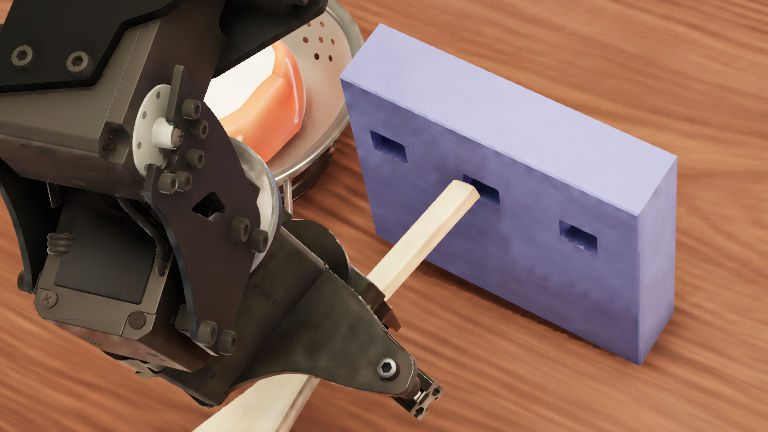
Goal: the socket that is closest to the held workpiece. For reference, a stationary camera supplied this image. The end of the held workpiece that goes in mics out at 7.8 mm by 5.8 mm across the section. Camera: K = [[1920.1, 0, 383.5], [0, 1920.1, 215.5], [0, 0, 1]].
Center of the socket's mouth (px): (481, 191)
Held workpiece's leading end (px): (469, 186)
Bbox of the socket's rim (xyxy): [461, 172, 501, 209]
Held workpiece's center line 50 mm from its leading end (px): (355, 312)
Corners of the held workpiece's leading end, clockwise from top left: (457, 175), (474, 186), (481, 196), (463, 186)
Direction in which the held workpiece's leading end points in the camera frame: [0.66, -0.73, 0.20]
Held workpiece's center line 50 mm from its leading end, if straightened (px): (375, 317)
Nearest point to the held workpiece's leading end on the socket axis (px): (477, 196)
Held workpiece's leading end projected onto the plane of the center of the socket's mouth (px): (473, 180)
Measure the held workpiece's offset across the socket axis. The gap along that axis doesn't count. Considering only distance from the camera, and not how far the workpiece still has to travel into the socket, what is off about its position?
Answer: It is too close to the camera
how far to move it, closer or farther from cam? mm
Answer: farther, 3 mm
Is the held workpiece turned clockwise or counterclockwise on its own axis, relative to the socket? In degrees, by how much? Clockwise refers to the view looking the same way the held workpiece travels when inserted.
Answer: Counterclockwise, 14 degrees
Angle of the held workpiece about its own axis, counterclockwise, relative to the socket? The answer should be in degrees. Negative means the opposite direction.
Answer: +14
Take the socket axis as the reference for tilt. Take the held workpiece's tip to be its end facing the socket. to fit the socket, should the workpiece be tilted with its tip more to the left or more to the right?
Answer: left
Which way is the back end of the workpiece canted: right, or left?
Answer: It's canted left.
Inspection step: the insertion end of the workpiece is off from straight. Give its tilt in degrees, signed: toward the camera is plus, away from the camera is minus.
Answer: 11°
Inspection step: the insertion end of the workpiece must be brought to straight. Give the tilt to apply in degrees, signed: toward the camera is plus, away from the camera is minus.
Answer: -11°
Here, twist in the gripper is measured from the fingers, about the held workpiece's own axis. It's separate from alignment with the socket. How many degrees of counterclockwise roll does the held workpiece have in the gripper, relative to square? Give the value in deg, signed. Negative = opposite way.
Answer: +15
